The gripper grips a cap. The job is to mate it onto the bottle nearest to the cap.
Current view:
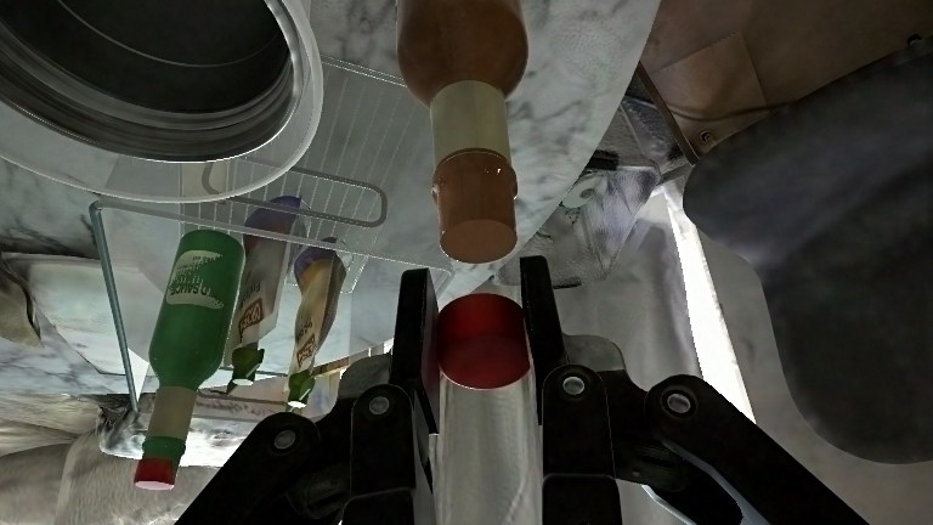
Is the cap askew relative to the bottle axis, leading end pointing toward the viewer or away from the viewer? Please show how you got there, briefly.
If it were straight, the cap would be seen about 63° from end-on
It's seen about 51° from end-on
Its rear end leans 63 - 51 = 12° toward the viewer, so its leading end points away from the viewer
Answer: Away
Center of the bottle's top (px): x=478, y=242
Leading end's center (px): x=481, y=324
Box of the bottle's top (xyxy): [439, 218, 517, 264]
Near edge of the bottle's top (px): x=477, y=218
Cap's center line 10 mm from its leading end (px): x=482, y=356
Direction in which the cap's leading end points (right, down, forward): [-0.01, -0.71, 0.70]
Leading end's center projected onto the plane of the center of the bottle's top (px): x=477, y=242
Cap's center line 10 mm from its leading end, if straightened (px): x=483, y=360
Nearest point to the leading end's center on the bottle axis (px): x=482, y=325
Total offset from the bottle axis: 0.5 mm
